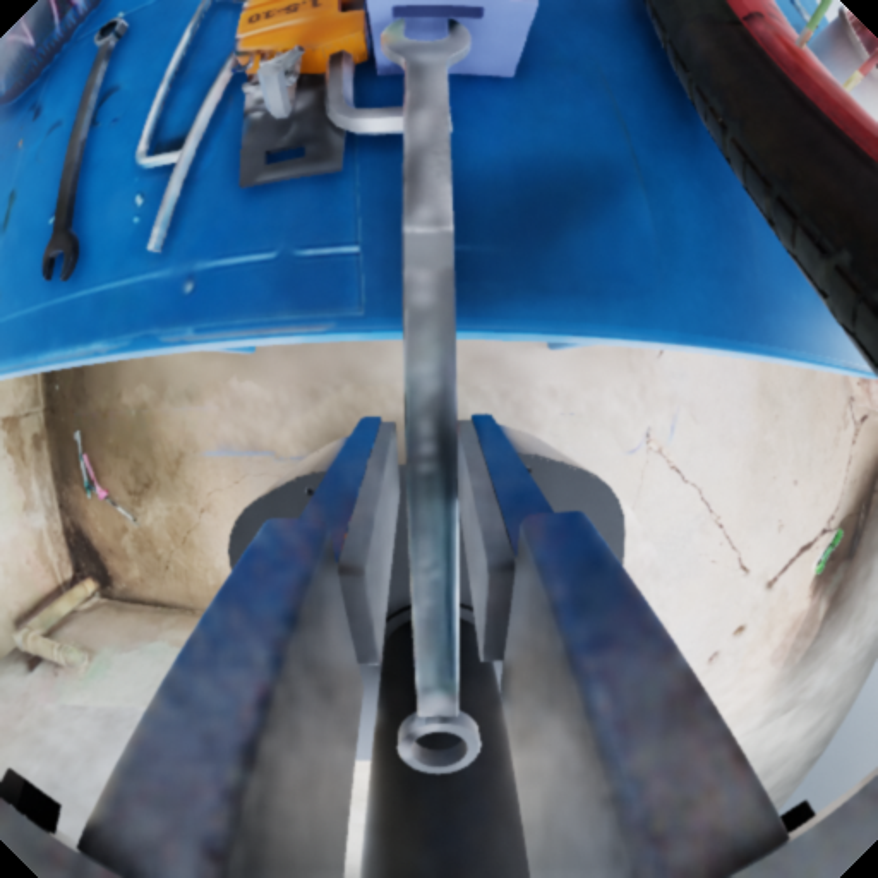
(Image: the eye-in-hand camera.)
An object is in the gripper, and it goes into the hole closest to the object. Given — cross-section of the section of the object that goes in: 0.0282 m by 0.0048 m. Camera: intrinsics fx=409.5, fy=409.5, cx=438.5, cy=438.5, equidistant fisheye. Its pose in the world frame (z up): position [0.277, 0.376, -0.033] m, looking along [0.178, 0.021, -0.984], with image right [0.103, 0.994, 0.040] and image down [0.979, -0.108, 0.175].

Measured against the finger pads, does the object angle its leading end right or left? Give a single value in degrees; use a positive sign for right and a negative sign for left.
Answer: 0

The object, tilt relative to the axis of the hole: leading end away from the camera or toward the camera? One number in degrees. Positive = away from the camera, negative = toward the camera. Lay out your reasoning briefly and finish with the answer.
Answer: Leading end at (425, 21)
50 mm back along its center line: (426, 116)
If it were straight, that would be at (427, 129)
The difference has a component of 11.8 px toward the camera
At about 1.84 px/mm, that's 11.8 / 1.84 = 6.4 mm
Its tail end leans asin(6.4 / 50) = 7° that way, so its leading end points away from the camera
=> +7

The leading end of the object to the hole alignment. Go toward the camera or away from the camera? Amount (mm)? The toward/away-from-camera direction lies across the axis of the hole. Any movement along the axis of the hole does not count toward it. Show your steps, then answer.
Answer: Leading end at (425, 21), hole at (437, 11)
Gap along the axis ≈ 0.3 mm
Pushed straight in, it lands at (425, 21)
Its miss has a component of 9.8 px away from the camera
Scale that way ≈ 1.95 px/mm
Offset = 9.8 / 1.95 = 5.0 mm
=> toward, 5.0 mm

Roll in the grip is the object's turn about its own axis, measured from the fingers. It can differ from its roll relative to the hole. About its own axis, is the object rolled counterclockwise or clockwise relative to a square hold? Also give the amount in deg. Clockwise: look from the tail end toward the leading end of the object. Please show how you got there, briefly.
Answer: Across its leading end, its midline runs from (396, 22) to (455, 22)
Square in the fingers, that would run from (396, 22) to (455, 21)
So it's rolled about 1° clockwise
=> clockwise, 1°

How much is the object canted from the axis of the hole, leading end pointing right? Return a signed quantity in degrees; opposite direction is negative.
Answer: 0

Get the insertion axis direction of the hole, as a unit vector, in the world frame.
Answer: [-1.00, 0.08, 0.00]

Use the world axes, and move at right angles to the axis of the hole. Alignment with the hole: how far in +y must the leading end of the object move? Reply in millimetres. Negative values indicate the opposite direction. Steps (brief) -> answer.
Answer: Move right ≈ 4.0 mm, along [0.08, 1.00, 0.04]
Move away from the camera ≈ -5.0 mm, along [0.00, 0.04, -1.00]
y: 4.0 × 1.0 + -5.0 × 0.04 = 3.8 mm
=> +3.8

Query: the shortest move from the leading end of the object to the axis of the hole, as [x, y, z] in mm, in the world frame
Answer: [0.3, 3.7, 5.2]

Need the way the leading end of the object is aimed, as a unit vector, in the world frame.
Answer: [-0.99, 0.09, -0.13]
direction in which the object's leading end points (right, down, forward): [-0.02, -1.00, -0.05]
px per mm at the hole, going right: 3.1
